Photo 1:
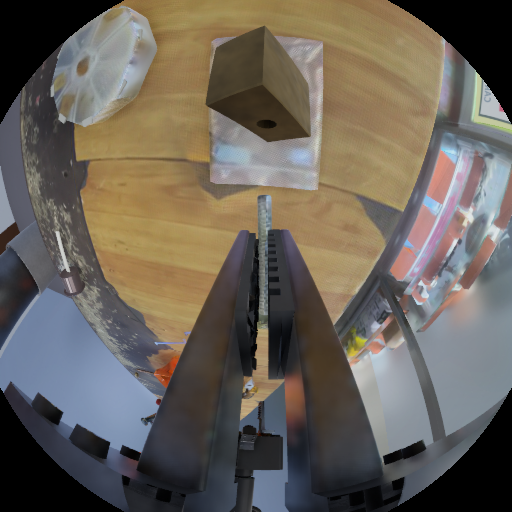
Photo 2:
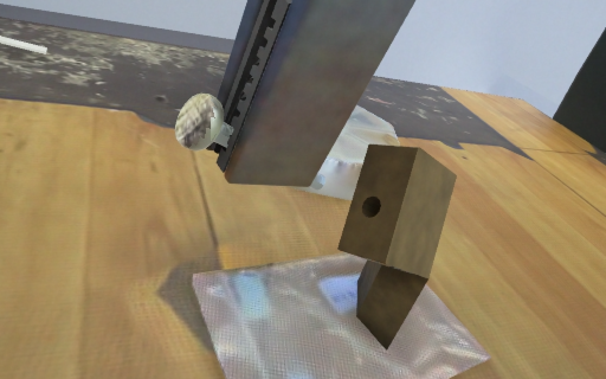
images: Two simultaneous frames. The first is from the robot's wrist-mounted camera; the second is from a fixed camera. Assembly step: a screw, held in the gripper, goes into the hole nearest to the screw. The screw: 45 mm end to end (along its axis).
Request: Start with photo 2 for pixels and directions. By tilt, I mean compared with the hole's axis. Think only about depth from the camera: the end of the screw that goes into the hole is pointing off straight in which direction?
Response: Away from the camera
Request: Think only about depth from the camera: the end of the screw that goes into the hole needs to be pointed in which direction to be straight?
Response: Toward the camera
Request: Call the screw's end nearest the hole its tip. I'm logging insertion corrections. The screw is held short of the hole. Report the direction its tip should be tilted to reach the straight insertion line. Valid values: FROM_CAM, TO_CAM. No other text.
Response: TO_CAM
